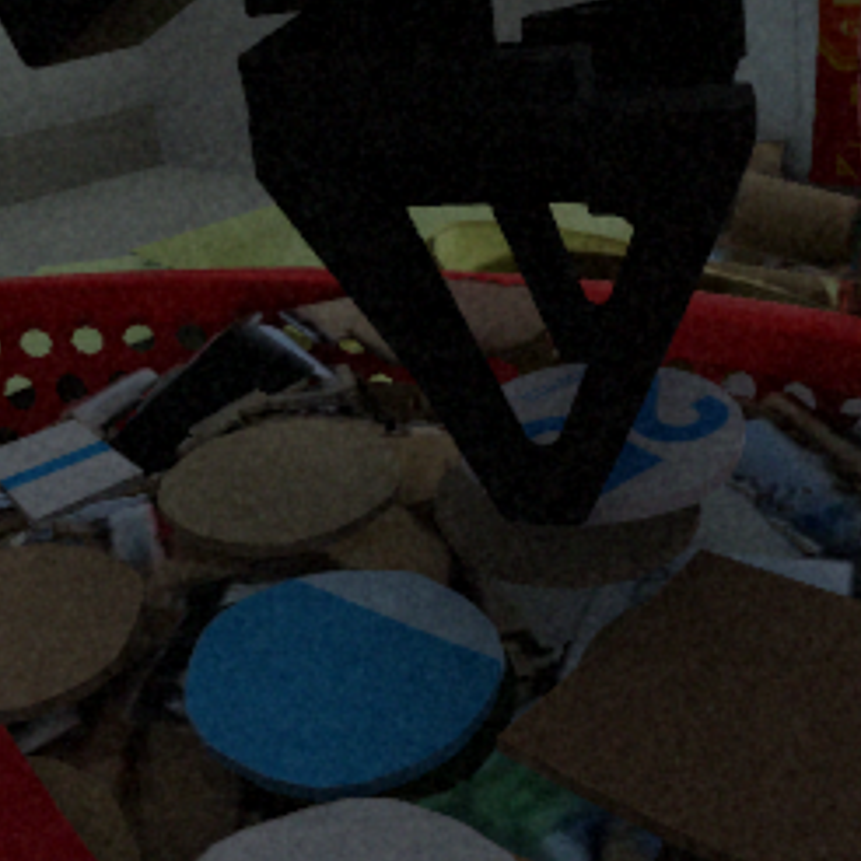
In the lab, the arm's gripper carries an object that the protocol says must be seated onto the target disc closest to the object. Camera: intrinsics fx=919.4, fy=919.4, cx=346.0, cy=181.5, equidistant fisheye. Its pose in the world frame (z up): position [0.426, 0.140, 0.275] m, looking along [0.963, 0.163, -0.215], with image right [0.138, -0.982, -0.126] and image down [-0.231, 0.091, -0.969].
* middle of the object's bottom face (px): (600, 440)
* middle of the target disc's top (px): (569, 491)
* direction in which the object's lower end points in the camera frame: [0.11, 0.97, 0.22]
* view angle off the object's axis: 60°
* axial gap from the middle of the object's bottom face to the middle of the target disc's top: 12.6 mm
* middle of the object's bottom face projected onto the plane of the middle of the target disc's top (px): (601, 493)
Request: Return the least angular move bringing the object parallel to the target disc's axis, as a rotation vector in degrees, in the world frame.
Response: [-1, 0, 0]
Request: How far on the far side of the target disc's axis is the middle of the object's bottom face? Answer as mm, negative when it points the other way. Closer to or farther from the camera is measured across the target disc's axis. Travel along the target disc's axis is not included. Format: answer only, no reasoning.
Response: -1.5
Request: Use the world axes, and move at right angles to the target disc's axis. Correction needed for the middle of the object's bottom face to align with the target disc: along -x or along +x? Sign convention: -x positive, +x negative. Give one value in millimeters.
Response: -2.0
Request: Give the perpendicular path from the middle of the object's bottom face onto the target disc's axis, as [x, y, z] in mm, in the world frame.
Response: [2.0, 6.4, 0.0]
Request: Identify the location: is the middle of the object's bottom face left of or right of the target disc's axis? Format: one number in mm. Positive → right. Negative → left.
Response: 6.6
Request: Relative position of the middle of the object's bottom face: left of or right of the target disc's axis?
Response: right
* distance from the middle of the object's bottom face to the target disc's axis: 6.8 mm
